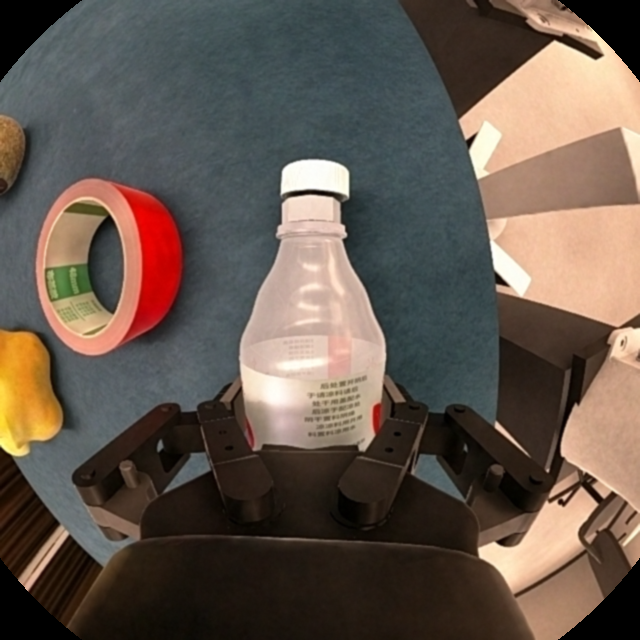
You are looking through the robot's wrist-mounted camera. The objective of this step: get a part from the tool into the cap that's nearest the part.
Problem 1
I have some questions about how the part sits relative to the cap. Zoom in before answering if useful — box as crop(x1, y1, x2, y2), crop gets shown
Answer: crop(200, 140, 420, 360)
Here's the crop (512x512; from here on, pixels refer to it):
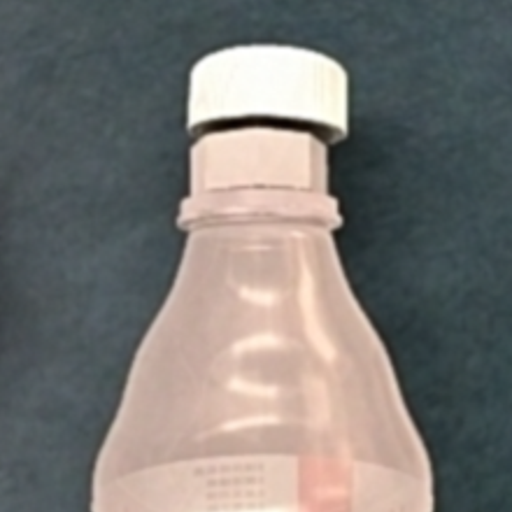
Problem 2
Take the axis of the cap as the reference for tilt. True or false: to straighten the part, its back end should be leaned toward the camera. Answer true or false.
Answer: false
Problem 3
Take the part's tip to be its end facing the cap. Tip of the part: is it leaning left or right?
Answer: Left.
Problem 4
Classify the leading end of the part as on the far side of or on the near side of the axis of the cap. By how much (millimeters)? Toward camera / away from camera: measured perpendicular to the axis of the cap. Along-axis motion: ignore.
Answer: Can't tell exactly from this view: probably between 8.0 mm to the near side and 3.0 mm to the far side. I'd look again from closer, or from another side.
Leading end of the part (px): (258, 146)
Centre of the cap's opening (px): (267, 133)
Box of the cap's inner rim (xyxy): [197, 117, 336, 146]
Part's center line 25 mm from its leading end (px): (259, 270)
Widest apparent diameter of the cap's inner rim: 139 px
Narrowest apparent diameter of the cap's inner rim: 28 px
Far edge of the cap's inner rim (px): (266, 146)
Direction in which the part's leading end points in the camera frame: [-0.01, -0.99, -0.17]
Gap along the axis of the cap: 3.3 mm
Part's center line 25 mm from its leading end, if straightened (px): (254, 270)
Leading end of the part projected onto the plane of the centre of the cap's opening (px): (259, 130)
